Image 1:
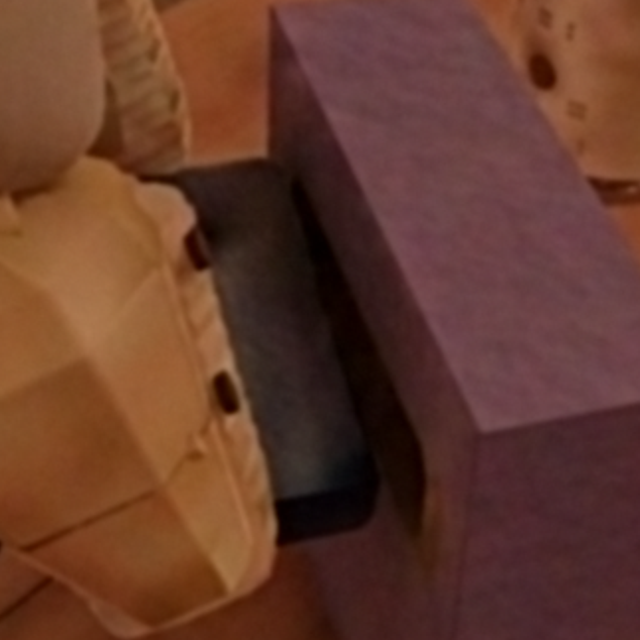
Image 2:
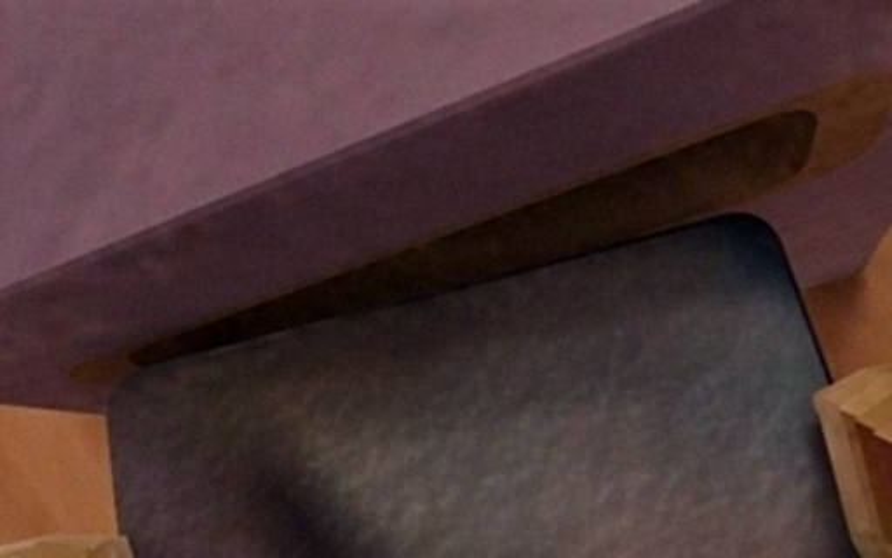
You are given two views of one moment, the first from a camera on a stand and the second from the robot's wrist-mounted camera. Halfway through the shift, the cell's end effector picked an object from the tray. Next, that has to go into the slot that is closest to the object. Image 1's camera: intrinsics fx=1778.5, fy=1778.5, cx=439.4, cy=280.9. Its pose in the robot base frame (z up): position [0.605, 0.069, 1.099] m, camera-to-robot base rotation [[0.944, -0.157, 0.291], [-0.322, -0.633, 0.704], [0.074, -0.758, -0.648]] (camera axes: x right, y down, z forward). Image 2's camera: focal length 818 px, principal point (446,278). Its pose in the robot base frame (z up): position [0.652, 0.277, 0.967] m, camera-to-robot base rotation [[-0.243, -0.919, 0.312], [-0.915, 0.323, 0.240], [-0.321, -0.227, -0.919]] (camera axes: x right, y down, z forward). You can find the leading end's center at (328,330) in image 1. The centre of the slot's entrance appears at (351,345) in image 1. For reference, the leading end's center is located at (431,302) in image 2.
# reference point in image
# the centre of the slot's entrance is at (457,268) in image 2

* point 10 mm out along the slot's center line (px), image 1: (299,354)
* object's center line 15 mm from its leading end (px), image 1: (249,343)
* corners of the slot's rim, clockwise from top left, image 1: (291,161), (428,463), (419,556), (289,251)
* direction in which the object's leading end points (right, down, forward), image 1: [0.95, -0.16, 0.25]
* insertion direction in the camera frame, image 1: [0.94, -0.16, 0.29]
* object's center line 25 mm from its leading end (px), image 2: (480,510)
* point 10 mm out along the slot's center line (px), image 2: (477,345)
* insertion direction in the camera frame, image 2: [-0.24, -0.92, 0.31]
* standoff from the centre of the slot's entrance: 3.3 mm
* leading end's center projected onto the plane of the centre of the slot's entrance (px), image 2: (424,277)
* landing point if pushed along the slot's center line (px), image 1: (345,327)
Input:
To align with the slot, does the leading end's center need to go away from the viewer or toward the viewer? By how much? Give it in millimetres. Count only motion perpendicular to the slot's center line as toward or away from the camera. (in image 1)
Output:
toward, 2.1 mm
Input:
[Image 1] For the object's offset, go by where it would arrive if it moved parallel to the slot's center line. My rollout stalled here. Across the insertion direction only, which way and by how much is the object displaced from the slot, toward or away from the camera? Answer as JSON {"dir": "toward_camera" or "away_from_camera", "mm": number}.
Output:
{"dir": "away_from_camera", "mm": 2.1}
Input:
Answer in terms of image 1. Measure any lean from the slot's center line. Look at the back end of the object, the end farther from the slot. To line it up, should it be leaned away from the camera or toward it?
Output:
Toward it
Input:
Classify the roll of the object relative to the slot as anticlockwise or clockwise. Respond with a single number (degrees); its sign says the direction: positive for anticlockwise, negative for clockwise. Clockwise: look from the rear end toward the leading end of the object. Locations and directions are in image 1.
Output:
-11
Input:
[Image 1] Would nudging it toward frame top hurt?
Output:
Yes
